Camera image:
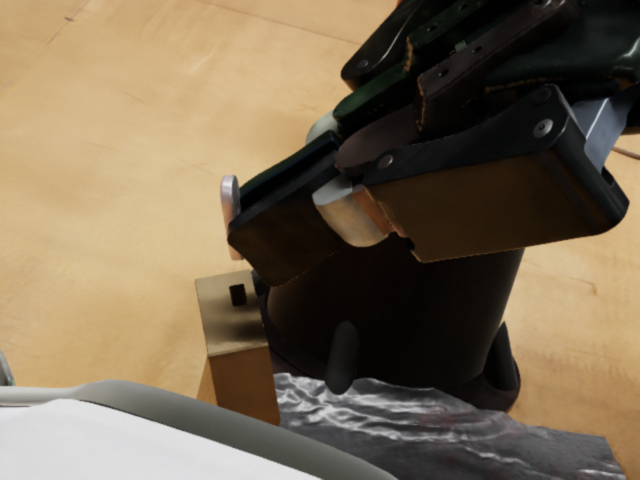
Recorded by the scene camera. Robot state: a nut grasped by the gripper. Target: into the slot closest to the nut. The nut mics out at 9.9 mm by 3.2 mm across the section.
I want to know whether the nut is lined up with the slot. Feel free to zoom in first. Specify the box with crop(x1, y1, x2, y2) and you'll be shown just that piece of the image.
crop(110, 110, 360, 360)
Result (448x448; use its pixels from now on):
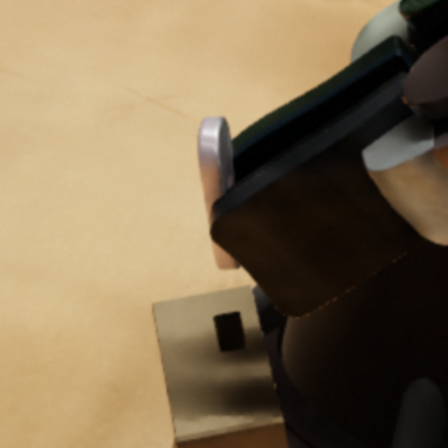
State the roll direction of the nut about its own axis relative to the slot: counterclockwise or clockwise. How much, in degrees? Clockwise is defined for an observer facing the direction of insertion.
clockwise, 16°
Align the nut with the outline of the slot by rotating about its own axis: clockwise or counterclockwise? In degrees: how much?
counterclockwise, 16°
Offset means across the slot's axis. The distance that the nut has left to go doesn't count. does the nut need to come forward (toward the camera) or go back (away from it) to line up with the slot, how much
back, 7.0 mm
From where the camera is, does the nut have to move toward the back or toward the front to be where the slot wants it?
back
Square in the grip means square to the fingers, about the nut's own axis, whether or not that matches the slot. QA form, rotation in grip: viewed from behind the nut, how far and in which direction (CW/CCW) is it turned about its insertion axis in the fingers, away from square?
10° CW
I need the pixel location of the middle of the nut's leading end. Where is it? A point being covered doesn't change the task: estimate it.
[233, 262]
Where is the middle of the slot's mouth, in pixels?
[230, 331]
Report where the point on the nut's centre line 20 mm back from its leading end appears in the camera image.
[214, 147]
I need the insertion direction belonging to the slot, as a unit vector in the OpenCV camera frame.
[0.12, 0.85, 0.51]
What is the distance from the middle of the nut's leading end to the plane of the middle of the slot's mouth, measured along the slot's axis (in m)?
0.0164 m
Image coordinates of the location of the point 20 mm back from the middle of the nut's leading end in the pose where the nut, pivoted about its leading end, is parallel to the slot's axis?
[213, 147]
